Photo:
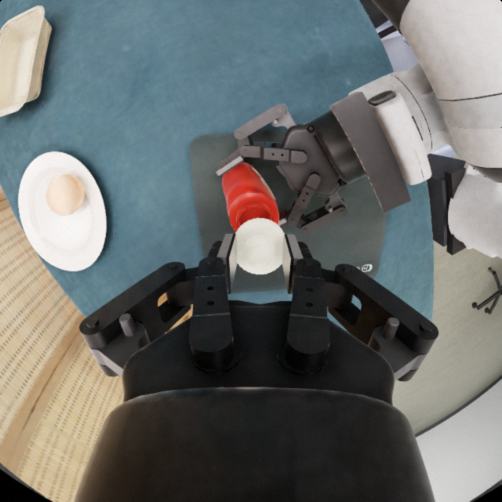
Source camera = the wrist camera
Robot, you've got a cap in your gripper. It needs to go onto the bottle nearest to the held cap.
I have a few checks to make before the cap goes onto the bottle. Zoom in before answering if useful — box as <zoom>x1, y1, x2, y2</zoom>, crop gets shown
<zoom>190, 170, 310, 290</zoom>
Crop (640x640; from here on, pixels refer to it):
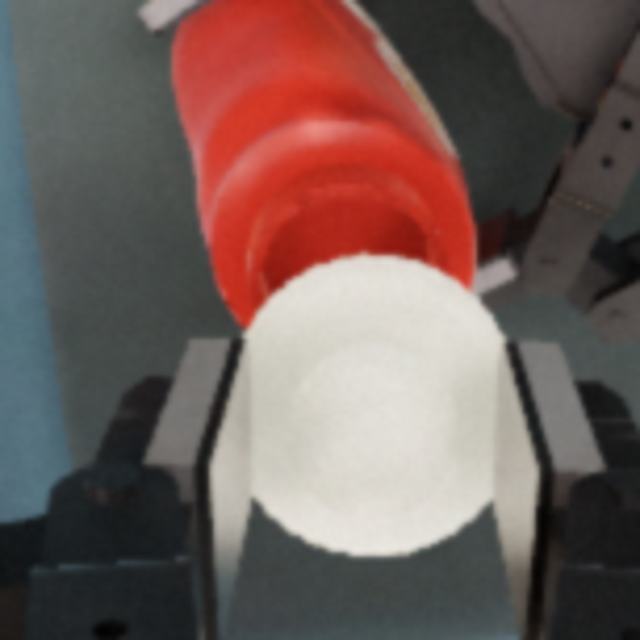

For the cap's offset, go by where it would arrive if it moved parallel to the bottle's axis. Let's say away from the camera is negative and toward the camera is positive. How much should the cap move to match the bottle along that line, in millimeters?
+9.4 mm

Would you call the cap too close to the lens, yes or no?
No

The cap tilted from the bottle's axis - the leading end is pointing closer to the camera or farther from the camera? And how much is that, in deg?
14° farther

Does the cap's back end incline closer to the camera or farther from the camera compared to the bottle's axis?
Closer

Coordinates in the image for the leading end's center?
(373, 396)

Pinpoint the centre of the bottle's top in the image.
(349, 279)

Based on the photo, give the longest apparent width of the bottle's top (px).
204

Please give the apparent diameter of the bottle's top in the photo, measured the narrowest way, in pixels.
190

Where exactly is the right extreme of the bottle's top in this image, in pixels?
(449, 260)

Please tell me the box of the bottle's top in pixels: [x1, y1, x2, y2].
[248, 182, 449, 372]

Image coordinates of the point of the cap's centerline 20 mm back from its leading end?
(372, 428)

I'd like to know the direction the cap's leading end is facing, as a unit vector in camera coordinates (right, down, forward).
[0.04, -0.22, 0.98]

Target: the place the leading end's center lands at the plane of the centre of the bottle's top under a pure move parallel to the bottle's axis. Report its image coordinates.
(362, 337)

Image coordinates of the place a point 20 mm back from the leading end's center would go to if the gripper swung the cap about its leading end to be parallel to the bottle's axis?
(386, 463)
